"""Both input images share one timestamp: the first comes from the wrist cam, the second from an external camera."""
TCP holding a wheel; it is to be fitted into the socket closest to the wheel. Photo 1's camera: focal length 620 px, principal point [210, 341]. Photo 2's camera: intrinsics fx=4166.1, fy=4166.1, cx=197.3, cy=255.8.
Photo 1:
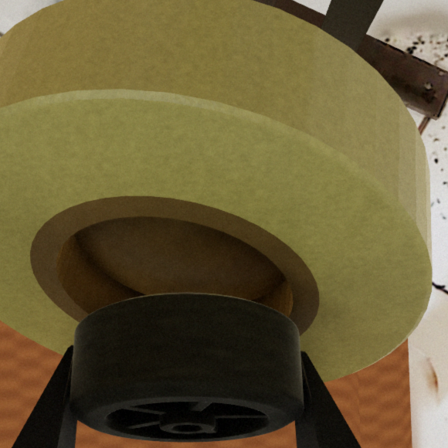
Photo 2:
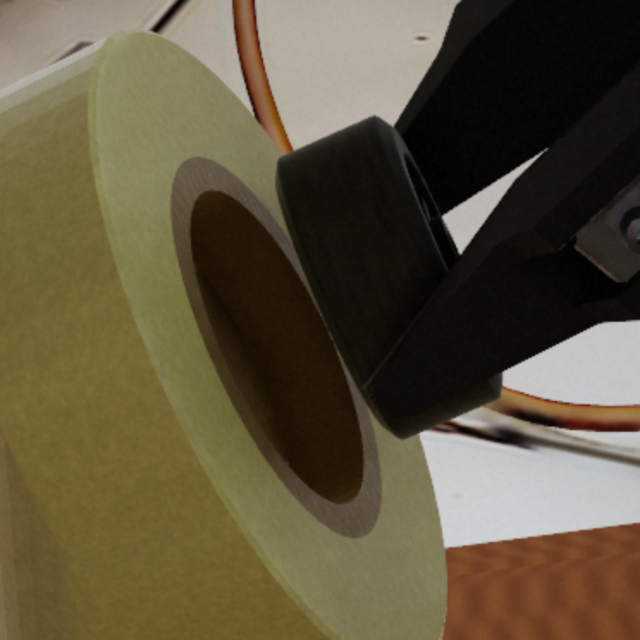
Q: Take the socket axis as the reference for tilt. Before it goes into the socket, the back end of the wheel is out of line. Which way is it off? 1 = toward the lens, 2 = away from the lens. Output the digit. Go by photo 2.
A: 2
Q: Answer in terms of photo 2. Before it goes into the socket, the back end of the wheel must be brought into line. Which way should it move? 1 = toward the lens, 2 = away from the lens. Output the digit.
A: 1
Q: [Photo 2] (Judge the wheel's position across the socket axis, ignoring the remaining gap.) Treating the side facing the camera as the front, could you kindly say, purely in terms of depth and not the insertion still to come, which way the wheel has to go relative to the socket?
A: Toward the front
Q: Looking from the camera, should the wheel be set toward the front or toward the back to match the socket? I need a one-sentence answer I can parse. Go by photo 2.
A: It should be set toward the front.
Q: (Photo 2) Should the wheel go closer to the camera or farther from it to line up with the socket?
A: Closer
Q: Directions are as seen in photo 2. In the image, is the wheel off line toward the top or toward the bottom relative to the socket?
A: Toward the top
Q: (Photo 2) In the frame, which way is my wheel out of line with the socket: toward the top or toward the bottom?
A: top
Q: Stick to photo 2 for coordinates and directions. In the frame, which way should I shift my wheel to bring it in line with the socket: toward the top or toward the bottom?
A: bottom
